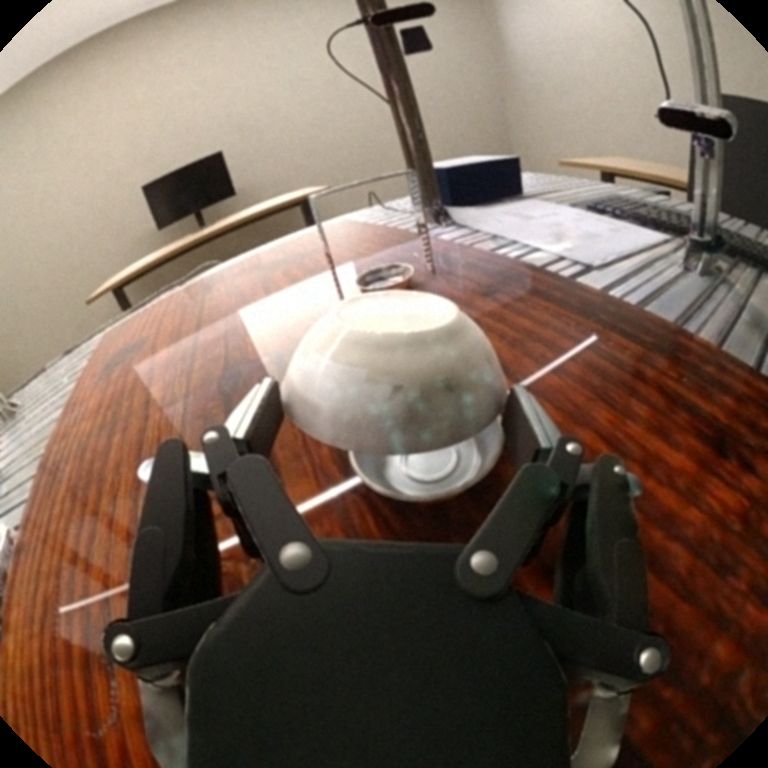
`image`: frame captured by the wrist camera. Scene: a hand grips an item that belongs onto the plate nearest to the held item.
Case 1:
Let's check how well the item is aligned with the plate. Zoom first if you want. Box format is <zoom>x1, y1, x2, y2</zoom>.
<zoom>210, 190, 620, 600</zoom>
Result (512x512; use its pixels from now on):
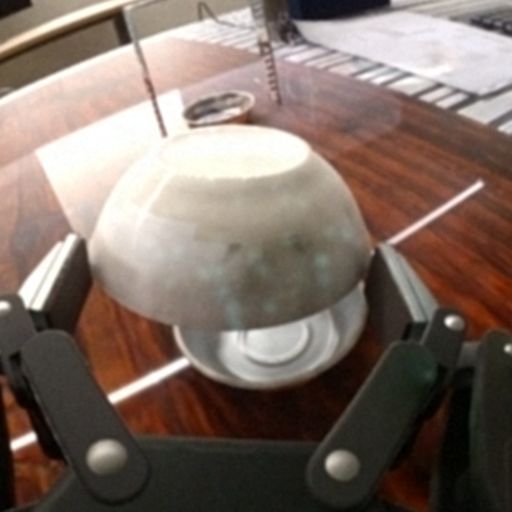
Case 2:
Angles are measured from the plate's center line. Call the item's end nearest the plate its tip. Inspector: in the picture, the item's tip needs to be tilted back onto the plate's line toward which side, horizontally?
Right
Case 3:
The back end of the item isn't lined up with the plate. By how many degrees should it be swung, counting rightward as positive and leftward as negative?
-12°
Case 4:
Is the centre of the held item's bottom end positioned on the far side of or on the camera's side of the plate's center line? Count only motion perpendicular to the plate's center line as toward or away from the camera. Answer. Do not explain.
Far side
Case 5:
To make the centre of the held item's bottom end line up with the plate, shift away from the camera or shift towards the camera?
Towards
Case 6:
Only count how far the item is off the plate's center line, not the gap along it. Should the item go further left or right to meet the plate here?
right
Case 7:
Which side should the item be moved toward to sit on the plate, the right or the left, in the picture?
right
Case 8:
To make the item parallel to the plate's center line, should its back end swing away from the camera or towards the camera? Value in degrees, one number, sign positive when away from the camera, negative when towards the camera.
-6
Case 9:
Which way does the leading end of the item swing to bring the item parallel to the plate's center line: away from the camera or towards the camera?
Away
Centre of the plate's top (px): (267, 301)
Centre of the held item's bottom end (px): (231, 234)
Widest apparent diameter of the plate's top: 197 px
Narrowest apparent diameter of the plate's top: 147 px
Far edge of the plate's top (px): (252, 240)
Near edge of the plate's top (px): (288, 384)
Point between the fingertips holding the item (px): (229, 238)
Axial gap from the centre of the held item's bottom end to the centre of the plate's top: 29.3 mm
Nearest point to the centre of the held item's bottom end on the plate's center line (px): (256, 243)
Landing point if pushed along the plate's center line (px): (245, 291)
